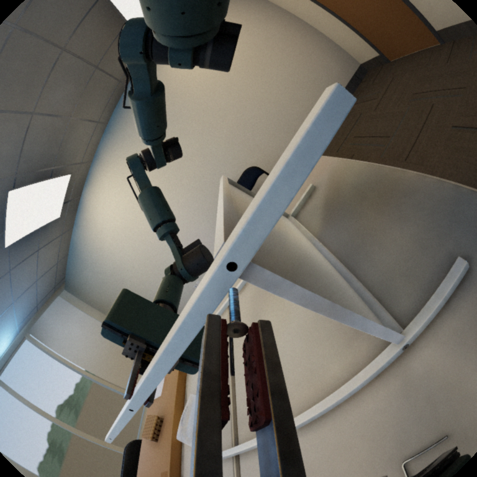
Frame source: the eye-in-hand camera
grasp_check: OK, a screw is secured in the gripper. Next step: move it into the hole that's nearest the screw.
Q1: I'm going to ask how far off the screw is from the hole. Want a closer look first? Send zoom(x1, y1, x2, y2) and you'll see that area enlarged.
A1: zoom(190, 230, 290, 330)
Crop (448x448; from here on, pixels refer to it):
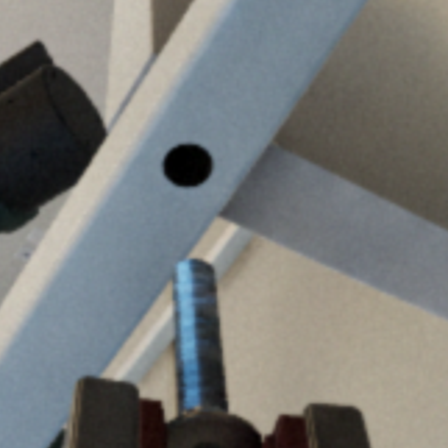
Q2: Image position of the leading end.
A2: (193, 271)
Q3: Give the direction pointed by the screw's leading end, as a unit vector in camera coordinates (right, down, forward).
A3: [-0.06, -0.46, 0.89]
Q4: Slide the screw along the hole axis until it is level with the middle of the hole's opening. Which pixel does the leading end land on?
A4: (185, 184)
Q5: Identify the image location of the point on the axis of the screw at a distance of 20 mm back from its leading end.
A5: (203, 407)
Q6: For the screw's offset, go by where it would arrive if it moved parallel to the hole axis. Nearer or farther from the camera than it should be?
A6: farther
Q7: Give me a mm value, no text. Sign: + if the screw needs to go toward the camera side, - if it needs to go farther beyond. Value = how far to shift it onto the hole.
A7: 2.7
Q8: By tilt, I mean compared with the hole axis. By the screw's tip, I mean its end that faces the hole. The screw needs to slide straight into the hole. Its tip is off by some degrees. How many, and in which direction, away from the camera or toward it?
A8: 5.9 degrees, toward the camera.
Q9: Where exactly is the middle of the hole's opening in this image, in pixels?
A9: (187, 165)
